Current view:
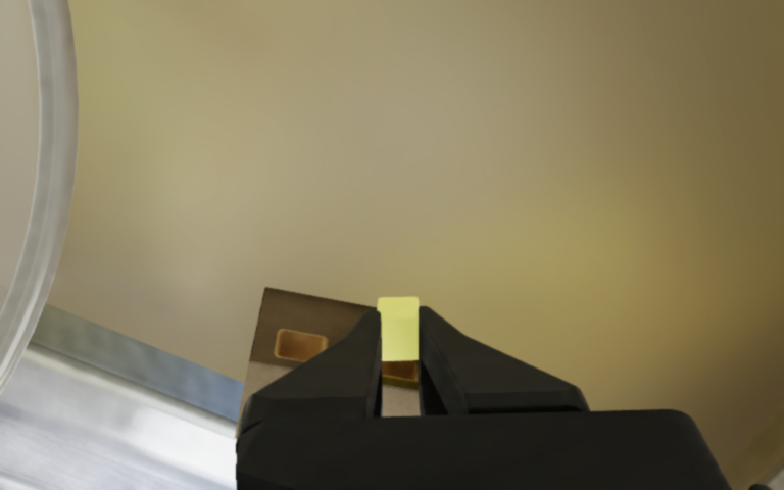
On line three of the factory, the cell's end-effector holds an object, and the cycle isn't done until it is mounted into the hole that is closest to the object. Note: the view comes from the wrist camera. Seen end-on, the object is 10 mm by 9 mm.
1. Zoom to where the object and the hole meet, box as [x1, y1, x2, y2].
[330, 270, 490, 430]
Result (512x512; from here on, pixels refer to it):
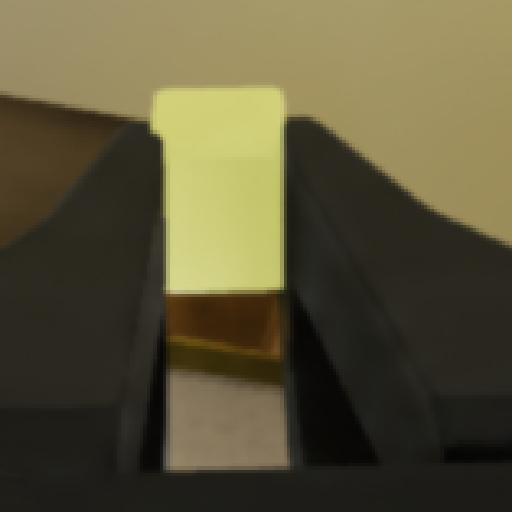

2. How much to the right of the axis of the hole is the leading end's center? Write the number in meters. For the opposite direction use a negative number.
-0.0009

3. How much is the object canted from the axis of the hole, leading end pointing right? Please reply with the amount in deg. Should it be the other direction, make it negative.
16

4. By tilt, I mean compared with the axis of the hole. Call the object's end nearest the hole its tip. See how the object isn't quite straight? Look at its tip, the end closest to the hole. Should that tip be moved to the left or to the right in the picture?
Left

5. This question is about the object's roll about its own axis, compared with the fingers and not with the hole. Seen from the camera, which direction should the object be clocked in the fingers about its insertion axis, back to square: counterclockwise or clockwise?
counterclockwise

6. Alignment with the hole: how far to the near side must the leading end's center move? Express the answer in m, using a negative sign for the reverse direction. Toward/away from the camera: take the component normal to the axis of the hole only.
-0.0045

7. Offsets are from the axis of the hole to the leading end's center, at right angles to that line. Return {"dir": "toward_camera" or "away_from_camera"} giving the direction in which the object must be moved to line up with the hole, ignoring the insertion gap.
{"dir": "away_from_camera"}
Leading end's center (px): [225, 263]
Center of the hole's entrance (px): [225, 303]
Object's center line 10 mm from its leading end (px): [219, 157]
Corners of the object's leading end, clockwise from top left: [163, 230], [289, 227], [289, 298], [158, 300]
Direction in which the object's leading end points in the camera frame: [0.05, 0.87, 0.49]
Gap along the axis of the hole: 0.0070 m
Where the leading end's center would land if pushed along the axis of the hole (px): [203, 332]
